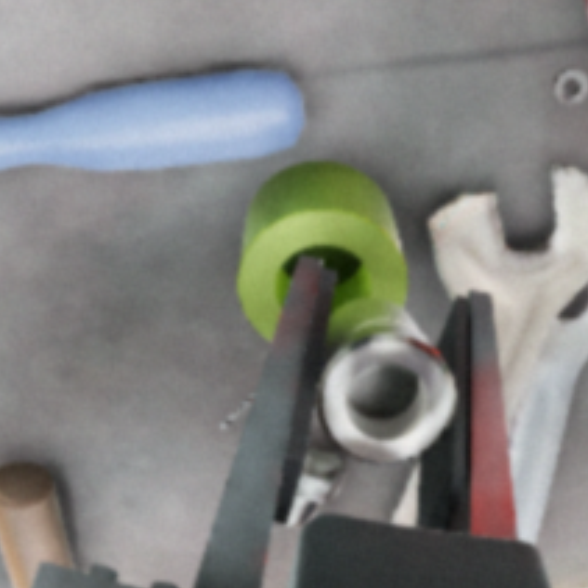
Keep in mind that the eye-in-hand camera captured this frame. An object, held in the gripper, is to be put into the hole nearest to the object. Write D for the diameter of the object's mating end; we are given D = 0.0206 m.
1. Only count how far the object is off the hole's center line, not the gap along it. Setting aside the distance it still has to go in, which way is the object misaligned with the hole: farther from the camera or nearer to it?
Farther
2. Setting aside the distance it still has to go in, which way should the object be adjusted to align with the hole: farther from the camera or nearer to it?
Nearer
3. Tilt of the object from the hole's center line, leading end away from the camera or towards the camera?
Away
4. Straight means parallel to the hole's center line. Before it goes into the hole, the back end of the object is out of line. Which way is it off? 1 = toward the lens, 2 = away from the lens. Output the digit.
1
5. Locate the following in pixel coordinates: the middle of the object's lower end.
(370, 345)
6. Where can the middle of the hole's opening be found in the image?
(323, 287)
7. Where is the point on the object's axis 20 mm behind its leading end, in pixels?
(377, 366)
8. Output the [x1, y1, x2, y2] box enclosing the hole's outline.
[274, 244, 371, 328]
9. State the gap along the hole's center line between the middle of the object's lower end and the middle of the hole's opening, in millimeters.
19.9
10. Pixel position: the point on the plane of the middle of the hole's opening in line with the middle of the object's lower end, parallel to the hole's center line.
(363, 299)
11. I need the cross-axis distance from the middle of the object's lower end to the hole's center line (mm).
9.6
